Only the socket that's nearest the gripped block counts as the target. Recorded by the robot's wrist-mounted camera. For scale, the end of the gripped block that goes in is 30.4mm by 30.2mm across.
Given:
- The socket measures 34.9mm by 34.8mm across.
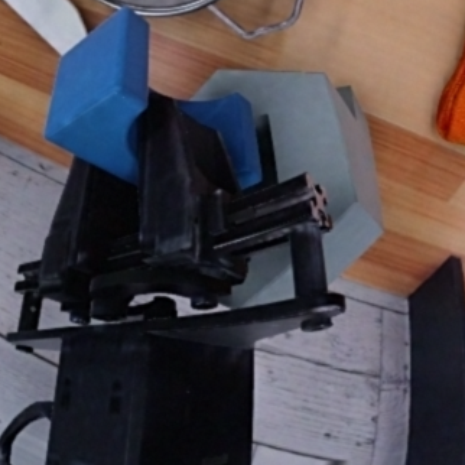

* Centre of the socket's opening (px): (229, 174)
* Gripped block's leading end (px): (220, 157)
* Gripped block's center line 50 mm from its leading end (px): (111, 86)
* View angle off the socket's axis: 37°
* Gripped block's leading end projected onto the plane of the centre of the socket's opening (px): (228, 163)
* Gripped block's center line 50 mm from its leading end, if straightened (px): (121, 85)
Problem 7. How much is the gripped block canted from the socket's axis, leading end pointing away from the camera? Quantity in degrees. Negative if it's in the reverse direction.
-5
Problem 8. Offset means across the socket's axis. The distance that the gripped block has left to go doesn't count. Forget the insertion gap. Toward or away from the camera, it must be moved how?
Toward the camera
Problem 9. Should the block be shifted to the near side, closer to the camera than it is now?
Yes
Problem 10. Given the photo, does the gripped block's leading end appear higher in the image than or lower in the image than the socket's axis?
Higher
